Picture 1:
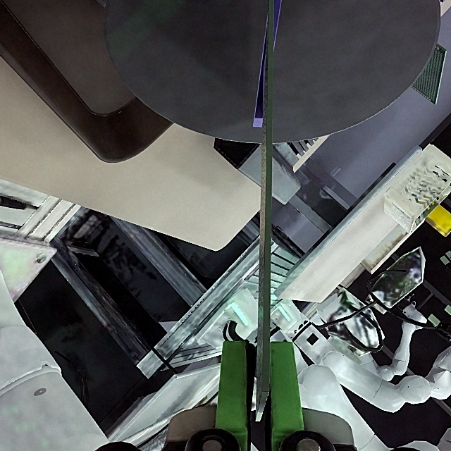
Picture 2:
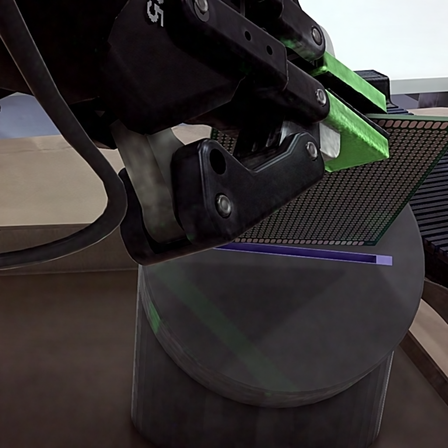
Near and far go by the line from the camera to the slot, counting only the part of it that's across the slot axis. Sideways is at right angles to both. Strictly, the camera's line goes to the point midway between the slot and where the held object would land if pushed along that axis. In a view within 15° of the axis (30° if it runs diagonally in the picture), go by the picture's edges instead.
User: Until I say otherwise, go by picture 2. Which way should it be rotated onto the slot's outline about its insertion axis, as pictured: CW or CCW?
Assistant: CW

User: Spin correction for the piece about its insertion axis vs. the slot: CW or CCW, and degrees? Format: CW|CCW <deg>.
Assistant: CW 4

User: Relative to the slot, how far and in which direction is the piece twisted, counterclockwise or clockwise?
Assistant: It's twisted 4° counterclockwise.

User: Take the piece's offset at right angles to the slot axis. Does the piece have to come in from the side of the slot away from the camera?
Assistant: No

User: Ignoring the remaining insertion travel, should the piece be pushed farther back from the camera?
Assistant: Yes.

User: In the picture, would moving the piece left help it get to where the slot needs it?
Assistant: No

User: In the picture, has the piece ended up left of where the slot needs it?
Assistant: Yes

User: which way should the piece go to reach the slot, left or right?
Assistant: right
